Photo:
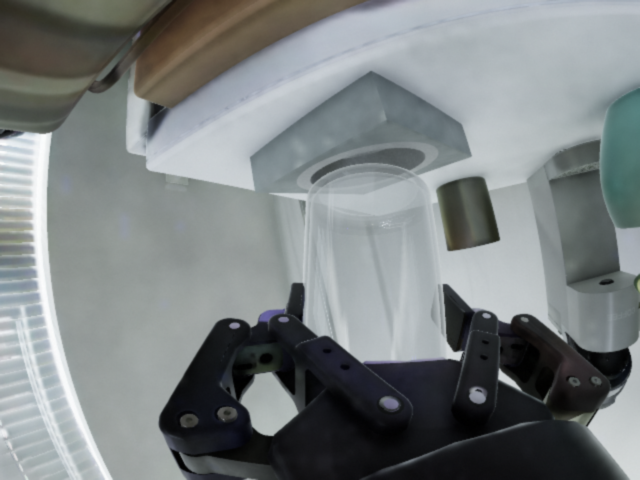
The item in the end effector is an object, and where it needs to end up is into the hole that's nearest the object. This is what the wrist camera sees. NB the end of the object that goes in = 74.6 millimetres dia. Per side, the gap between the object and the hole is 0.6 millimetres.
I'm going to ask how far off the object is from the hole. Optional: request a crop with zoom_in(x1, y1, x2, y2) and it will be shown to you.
zoom_in(200, 140, 490, 430)
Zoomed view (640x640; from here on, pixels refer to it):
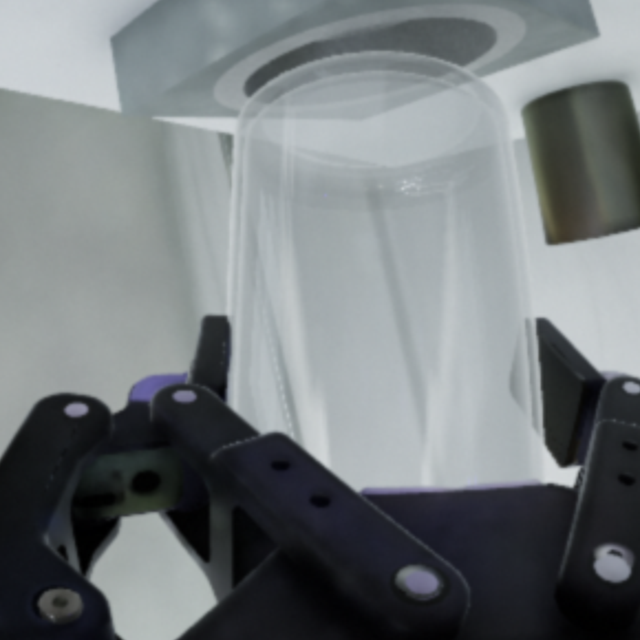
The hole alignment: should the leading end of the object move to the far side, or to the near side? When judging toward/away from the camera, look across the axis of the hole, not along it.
far side
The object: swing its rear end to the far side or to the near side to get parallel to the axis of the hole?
far side
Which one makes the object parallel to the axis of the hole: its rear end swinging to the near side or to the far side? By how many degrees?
far side, 20°
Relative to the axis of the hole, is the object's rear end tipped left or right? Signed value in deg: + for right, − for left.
-8
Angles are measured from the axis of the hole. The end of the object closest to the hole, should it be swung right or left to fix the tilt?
It should be swung left.
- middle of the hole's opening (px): (371, 67)
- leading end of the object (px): (370, 120)
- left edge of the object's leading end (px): (249, 133)
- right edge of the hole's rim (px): (496, 41)
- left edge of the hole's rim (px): (246, 96)
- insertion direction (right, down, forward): [-0.19, -0.98, 0.07]
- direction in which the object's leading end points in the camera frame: [0.02, -0.93, 0.36]
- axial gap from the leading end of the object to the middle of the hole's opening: 17.2 mm
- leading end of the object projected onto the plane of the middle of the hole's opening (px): (357, 61)
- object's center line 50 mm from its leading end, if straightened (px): (407, 300)
